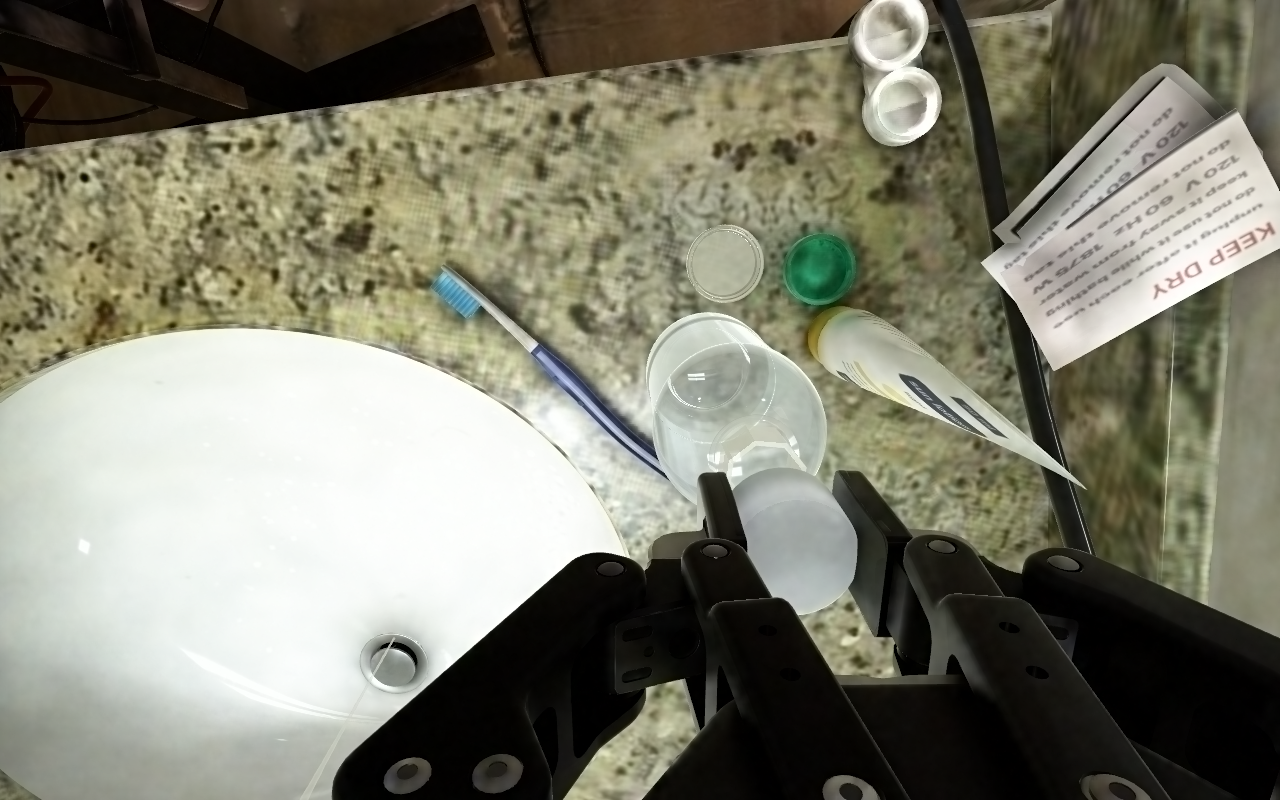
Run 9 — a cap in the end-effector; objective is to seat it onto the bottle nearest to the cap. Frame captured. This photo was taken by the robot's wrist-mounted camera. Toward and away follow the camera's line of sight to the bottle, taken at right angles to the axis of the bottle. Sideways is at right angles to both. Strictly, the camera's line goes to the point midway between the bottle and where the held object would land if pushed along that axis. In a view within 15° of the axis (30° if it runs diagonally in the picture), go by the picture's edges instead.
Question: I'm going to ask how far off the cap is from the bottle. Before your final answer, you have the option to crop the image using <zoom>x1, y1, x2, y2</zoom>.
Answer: <zoom>660, 390, 880, 610</zoom>
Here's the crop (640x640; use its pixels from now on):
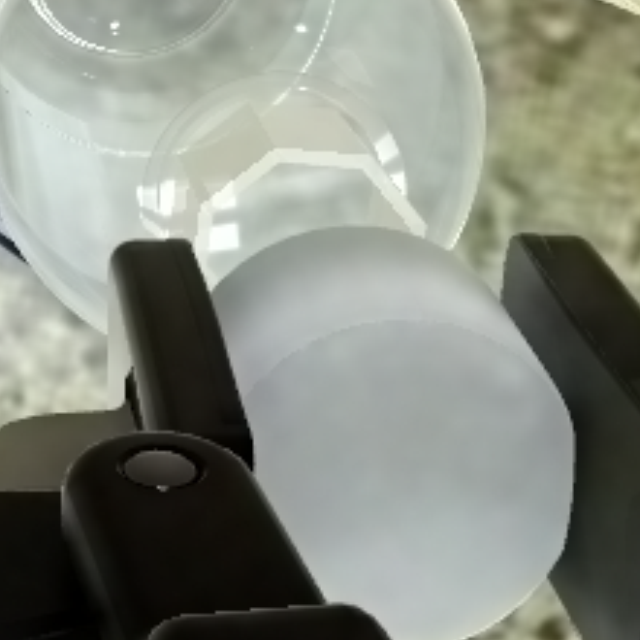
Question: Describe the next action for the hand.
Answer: Move the cap 2.1 mm right. Then guide it straight on.
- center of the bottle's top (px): (307,260)
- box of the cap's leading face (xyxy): [171, 224, 519, 543]
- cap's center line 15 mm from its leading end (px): (385,472)
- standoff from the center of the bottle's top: 28.1 mm
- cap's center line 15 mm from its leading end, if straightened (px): (385,469)
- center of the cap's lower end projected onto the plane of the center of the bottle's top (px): (287,268)
